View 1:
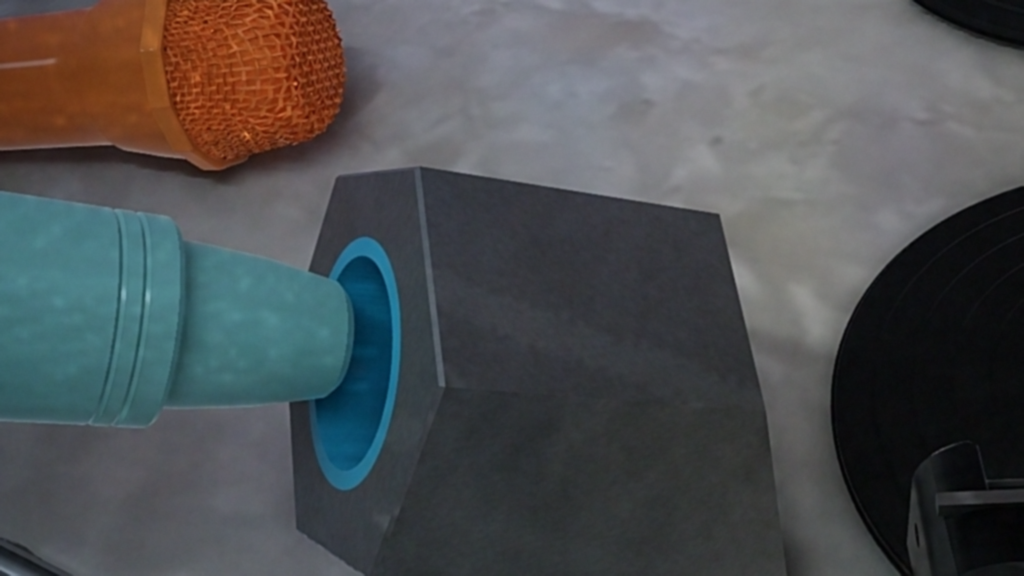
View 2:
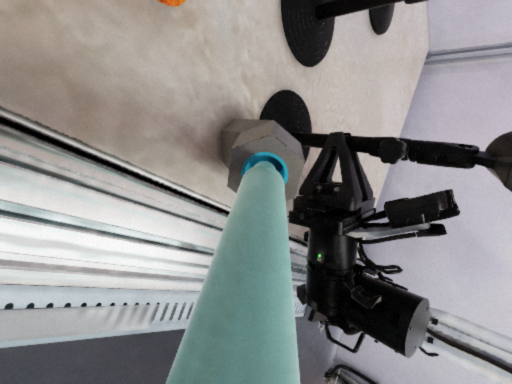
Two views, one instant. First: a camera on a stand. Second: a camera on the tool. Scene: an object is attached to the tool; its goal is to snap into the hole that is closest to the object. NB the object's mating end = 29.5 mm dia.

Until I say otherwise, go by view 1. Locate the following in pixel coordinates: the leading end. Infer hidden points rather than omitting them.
[336, 339]
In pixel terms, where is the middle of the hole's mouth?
[350, 362]
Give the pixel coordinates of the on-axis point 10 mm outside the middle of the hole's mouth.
[285, 357]
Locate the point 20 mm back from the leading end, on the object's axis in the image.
[201, 326]
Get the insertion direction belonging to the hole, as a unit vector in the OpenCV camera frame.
[0.89, 0.10, 0.45]
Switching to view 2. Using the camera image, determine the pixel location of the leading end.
[264, 170]
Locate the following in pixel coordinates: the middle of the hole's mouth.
[264, 174]
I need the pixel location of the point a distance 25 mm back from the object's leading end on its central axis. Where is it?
[262, 184]
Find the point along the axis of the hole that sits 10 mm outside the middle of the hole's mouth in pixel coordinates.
[263, 179]
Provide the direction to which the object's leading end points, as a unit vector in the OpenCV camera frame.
[0.08, -0.44, 0.89]
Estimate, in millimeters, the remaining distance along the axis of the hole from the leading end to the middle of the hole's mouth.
1.8 mm
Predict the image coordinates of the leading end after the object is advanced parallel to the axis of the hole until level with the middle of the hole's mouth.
[264, 170]
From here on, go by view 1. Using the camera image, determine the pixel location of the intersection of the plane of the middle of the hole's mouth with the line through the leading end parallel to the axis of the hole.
[347, 340]
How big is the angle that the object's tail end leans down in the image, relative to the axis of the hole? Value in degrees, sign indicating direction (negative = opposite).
-1
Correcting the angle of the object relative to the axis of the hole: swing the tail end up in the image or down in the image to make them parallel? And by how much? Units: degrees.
1° down
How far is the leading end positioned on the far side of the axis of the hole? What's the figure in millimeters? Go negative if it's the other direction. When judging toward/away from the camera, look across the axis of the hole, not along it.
2.2
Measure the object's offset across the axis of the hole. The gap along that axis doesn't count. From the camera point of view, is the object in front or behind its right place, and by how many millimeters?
Behind, 2.2 mm
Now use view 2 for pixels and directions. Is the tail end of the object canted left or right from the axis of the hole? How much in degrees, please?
0°
